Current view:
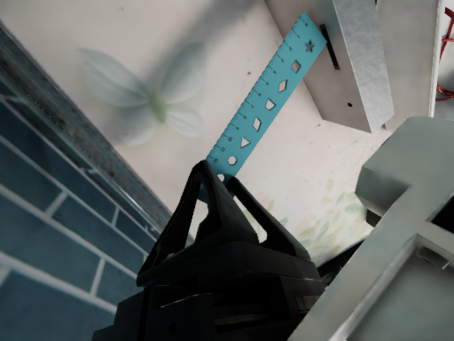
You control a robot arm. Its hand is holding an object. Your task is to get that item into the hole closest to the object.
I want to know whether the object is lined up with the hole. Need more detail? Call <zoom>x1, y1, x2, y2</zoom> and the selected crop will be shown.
<zoom>180, 0, 390, 210</zoom>
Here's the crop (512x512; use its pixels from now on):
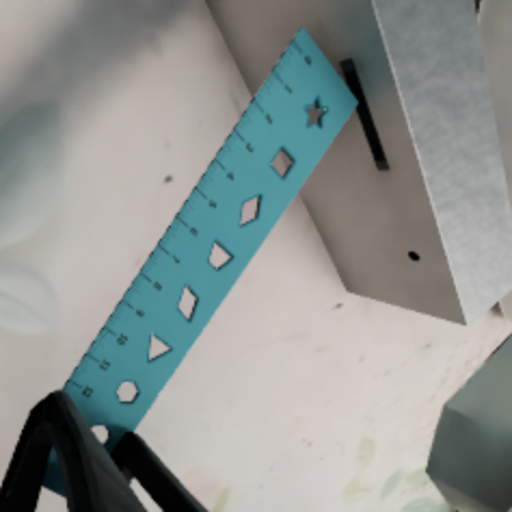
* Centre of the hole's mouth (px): [366, 119]
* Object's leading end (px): [330, 66]
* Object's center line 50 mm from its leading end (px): [236, 206]
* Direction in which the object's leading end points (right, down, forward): [0.56, -0.83, -0.08]
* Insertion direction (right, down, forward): [0.71, -0.70, -0.12]
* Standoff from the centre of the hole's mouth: 3 mm
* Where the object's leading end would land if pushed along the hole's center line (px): [338, 57]
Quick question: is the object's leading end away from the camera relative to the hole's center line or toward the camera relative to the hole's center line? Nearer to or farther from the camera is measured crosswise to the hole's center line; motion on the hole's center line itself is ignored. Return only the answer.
Toward
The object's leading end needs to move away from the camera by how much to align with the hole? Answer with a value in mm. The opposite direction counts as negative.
+7
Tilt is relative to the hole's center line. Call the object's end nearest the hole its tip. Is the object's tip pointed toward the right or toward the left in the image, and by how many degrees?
Toward the left, 11°
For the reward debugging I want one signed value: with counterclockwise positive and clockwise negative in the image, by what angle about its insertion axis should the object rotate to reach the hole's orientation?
-9°
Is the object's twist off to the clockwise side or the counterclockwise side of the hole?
counterclockwise
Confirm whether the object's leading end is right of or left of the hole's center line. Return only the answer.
Left
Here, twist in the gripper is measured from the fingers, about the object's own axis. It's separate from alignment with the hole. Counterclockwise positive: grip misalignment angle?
+14°
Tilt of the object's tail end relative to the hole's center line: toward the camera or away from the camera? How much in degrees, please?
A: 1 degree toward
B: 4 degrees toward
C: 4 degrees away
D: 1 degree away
B
